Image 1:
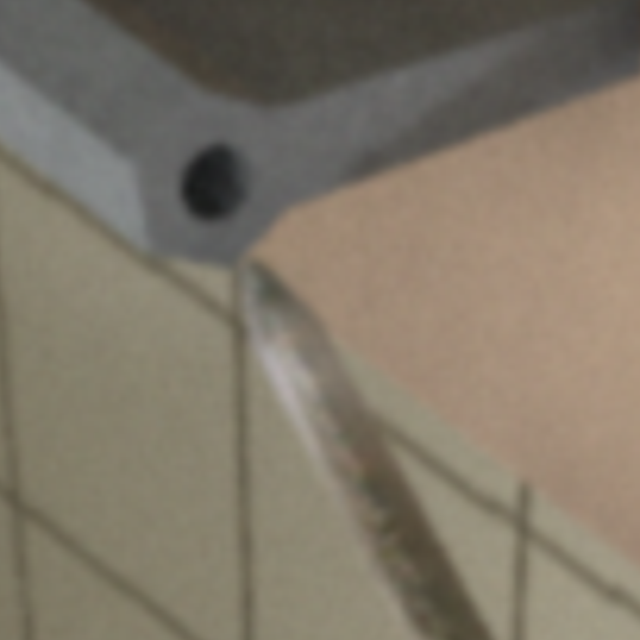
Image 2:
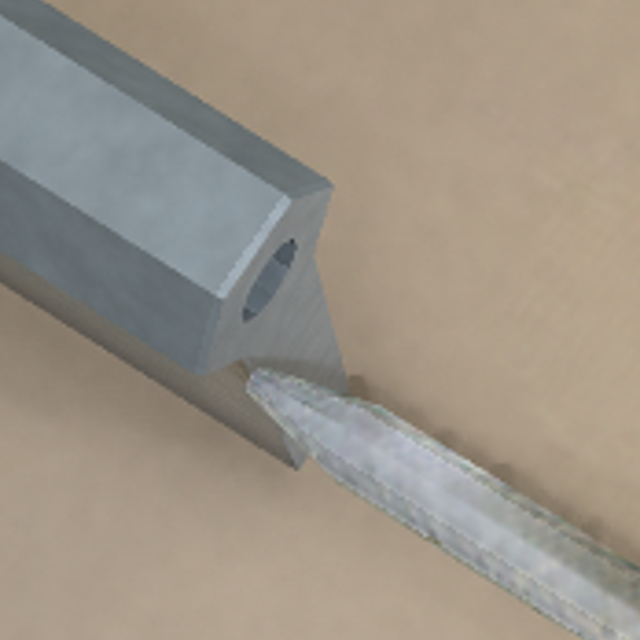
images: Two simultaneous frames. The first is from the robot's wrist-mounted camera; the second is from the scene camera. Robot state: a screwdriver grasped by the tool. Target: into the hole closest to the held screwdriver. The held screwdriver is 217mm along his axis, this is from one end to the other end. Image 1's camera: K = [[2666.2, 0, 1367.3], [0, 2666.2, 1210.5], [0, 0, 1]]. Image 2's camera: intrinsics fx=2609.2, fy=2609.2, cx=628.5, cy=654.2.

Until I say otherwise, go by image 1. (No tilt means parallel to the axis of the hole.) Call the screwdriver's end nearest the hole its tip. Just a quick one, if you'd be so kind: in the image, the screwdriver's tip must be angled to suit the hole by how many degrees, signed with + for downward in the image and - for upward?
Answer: +16.4°

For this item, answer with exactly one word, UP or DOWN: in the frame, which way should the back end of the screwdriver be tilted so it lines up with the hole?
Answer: UP
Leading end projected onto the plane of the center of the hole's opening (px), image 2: x=217, y=356
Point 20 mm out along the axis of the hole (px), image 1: x=386, y=311
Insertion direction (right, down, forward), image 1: [-0.75, -0.59, 0.29]

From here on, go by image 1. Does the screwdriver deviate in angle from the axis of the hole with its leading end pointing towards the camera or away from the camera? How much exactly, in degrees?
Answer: Away, 9.9°
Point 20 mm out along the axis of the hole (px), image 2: x=532, y=446
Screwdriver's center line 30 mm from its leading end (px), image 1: x=386, y=519
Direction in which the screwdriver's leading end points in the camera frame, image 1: [-0.50, -0.76, 0.42]

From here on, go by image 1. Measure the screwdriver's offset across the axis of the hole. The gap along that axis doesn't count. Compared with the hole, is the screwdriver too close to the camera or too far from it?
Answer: Too far
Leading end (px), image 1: x=253, y=269
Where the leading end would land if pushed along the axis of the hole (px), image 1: x=229, y=251
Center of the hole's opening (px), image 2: x=269, y=280
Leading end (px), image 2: x=257, y=381
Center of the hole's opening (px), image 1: x=217, y=182
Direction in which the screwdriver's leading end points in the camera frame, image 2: [-0.78, -0.50, 0.38]

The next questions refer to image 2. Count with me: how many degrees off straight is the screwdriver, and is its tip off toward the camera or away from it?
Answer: 19.1 degrees, away from the camera.

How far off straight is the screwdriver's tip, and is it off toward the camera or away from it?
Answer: 19.1°, away from the camera
